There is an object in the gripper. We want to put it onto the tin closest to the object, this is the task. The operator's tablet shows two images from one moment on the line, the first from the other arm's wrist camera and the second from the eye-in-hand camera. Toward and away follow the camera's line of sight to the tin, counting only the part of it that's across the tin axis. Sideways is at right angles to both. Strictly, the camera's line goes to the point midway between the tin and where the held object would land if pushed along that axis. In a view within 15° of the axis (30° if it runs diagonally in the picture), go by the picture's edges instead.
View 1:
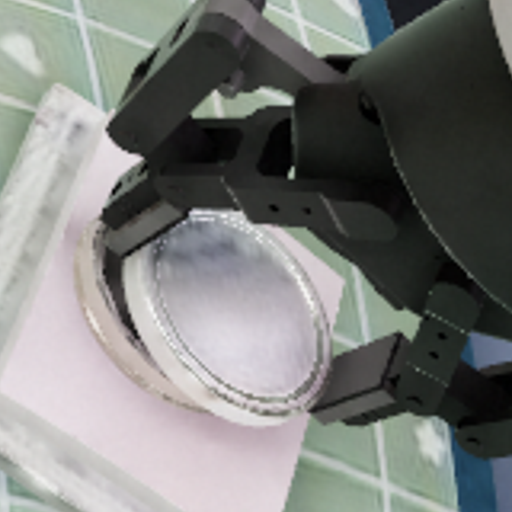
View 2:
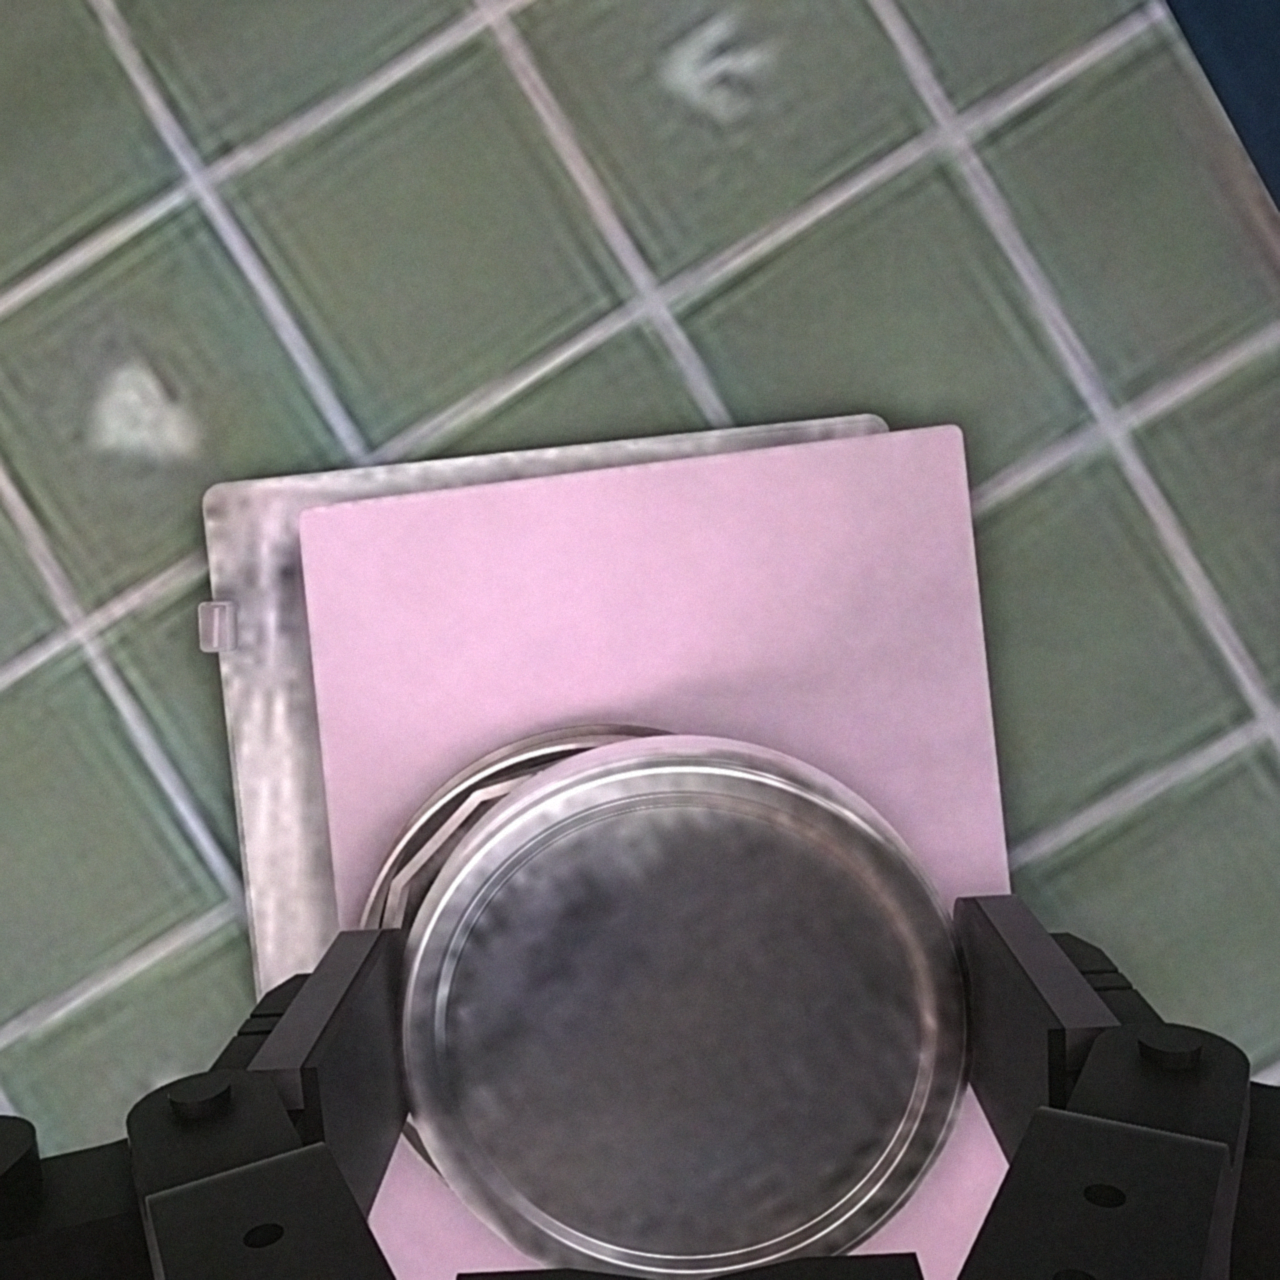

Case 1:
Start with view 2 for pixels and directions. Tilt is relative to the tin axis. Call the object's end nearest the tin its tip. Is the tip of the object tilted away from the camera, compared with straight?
No
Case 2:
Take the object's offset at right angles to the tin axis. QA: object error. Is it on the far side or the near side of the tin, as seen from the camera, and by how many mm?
Near side, 1.3 mm
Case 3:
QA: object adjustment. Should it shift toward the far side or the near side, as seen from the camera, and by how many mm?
Far side, 1.3 mm
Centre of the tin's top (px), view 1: [188, 298]
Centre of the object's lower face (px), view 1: [223, 315]
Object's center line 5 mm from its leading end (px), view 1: [233, 310]
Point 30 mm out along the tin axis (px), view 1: [247, 260]
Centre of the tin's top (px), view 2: [604, 995]
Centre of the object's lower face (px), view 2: [682, 1005]
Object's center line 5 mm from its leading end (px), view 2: [682, 1023]
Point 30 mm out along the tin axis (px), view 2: [585, 1097]
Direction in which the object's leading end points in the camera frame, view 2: [0.02, -0.13, 0.99]
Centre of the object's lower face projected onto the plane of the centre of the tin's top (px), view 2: [682, 993]
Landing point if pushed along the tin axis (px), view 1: [215, 320]
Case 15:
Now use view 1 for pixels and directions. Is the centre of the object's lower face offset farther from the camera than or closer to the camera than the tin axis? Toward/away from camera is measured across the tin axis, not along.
Farther
